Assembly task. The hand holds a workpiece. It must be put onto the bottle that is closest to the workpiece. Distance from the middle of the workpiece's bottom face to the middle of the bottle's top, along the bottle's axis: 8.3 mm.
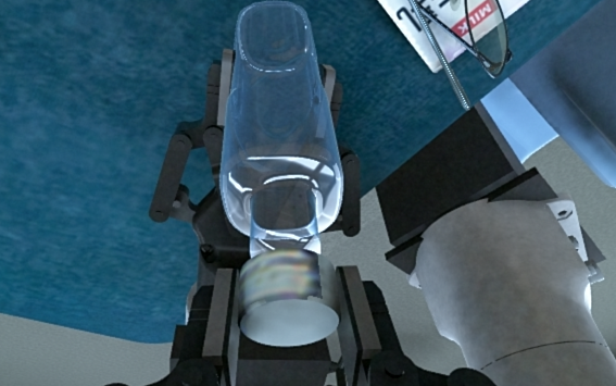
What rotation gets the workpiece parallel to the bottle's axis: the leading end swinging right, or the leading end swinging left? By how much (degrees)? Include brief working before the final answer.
Leading end at (287, 277)
10 mm back along its center line: (289, 302)
If it were straight, that would be at (289, 302)
The difference has a component of 0.0 px right
At about 2.99 px/mm, that's 0.0 / 2.99 = 0.0 mm
Its back end leans asin(0.0 / 10) = 0° that way
=> 0°
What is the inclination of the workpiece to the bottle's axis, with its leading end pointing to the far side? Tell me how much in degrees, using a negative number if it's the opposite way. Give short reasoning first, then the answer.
If it were straight, the workpiece would be seen about 56° from end-on
It's seen about 57° from end-on
Its back end leans 57 - 56 = 1° to the far side, so its leading end points to the near side
=> -1
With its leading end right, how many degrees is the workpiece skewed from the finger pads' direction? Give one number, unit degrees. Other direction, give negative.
-1
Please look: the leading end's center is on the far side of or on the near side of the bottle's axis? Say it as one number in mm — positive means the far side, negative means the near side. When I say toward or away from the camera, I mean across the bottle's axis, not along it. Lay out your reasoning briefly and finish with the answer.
Leading end at (287, 277), bottle at (285, 253)
Gap along the axis ≈ 8.3 mm
Pushed straight on, it lands at (286, 257)
Its miss has a component of 4.8 px to the far side
Scale that way ≈ 1.65 px/mm
Offset = 4.8 / 1.65 = 2.9 mm
=> 2.9
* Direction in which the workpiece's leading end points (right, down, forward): [-0.07, -0.75, 0.65]
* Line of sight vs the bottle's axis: 53°
